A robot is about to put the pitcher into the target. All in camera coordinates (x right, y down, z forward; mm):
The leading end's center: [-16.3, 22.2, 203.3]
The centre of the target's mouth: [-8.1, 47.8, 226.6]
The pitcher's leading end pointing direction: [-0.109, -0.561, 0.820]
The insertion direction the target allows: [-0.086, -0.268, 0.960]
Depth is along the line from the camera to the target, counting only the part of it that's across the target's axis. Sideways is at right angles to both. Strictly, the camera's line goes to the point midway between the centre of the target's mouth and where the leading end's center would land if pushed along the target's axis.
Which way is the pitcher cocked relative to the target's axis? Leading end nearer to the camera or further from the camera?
Nearer
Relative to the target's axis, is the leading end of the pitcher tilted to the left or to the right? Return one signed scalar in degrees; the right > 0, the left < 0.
-1
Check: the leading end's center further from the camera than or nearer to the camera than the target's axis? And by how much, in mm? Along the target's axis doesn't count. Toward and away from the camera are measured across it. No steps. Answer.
Nearer, 31.4 mm
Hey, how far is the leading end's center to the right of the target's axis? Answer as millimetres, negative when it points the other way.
-7.9
